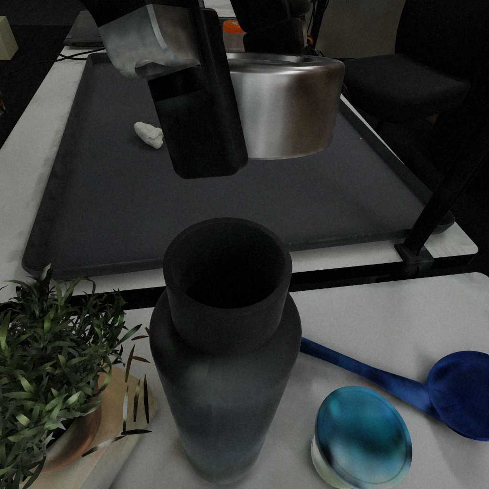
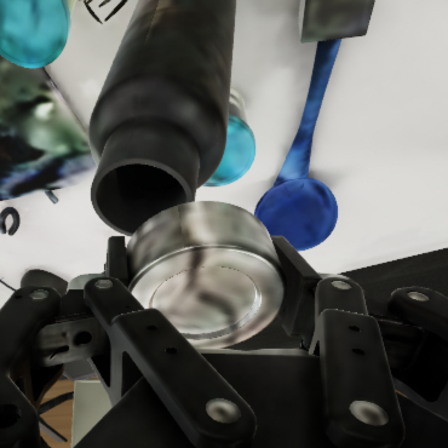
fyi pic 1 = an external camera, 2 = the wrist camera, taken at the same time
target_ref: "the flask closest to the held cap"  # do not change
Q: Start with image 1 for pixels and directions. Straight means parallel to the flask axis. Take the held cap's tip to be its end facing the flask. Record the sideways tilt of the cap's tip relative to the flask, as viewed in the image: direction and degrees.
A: Right, 1.7°
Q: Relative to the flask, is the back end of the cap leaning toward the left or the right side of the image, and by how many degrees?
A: Toward the left side, 1.7 degrees
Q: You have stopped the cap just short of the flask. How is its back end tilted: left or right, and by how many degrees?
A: Left, 1.7°
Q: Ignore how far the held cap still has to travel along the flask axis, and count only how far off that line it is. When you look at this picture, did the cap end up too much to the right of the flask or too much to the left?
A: right
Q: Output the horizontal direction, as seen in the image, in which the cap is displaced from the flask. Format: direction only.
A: right
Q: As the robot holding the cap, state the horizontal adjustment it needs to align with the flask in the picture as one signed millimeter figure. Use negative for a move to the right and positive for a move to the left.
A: +6 mm
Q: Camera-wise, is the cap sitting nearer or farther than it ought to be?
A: farther
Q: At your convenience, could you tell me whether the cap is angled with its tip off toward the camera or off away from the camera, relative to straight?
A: Toward
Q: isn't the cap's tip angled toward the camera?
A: yes
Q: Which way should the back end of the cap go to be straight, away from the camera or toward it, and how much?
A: Toward the camera, 13.0 degrees.
